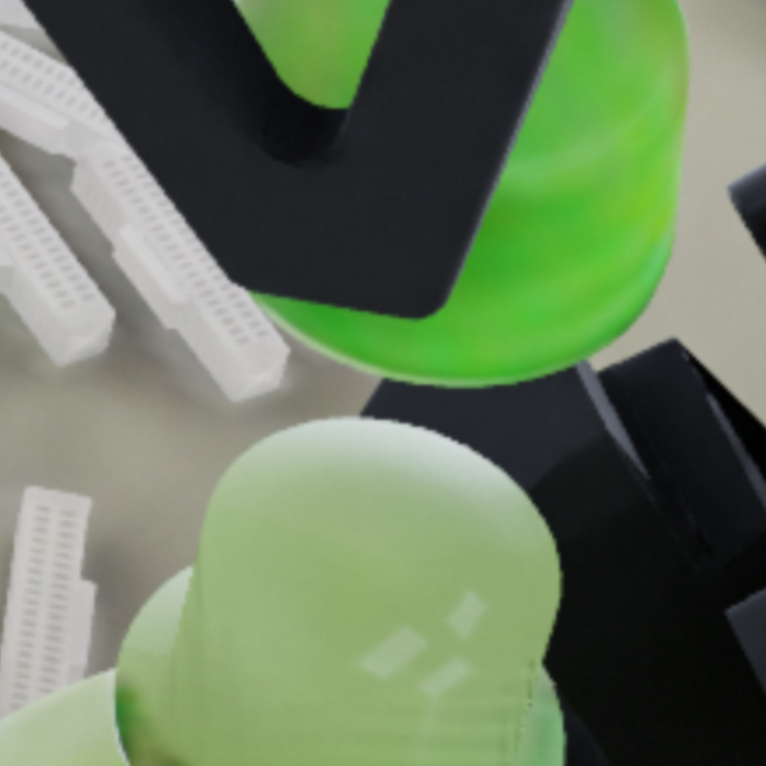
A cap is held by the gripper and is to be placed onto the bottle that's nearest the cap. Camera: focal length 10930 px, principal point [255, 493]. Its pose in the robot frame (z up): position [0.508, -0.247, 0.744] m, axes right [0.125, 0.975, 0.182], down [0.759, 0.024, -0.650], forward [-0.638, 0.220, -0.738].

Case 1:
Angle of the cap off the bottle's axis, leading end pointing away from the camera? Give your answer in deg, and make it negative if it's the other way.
-1

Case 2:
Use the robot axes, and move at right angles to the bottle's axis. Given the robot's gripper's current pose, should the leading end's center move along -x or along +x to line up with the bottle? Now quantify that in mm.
7.6 mm +x

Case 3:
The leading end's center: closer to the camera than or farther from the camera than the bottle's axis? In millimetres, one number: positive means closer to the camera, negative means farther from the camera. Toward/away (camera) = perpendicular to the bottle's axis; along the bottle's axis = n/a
-7.2

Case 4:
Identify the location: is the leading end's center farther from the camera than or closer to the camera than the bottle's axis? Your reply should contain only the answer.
Farther

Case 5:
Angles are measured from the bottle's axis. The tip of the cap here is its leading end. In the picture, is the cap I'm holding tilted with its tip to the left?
No

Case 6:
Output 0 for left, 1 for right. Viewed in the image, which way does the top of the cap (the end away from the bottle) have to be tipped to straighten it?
1

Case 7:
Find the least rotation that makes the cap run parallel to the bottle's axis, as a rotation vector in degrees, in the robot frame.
[-6, 3, 0]

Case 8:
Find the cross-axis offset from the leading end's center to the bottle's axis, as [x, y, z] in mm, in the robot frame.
[7.6, -0.2, 0.0]

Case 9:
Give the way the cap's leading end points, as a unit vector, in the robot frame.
[0.06, 0.10, -0.99]
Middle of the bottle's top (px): [383, 555]
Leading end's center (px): [442, 225]
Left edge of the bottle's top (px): [206, 503]
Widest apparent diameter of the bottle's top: 363 px
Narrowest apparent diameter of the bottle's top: 269 px
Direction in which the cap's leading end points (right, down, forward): [-0.08, 0.69, 0.72]
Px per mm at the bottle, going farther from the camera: 11.1
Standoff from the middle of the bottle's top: 24.4 mm
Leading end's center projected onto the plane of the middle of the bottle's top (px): [371, 469]
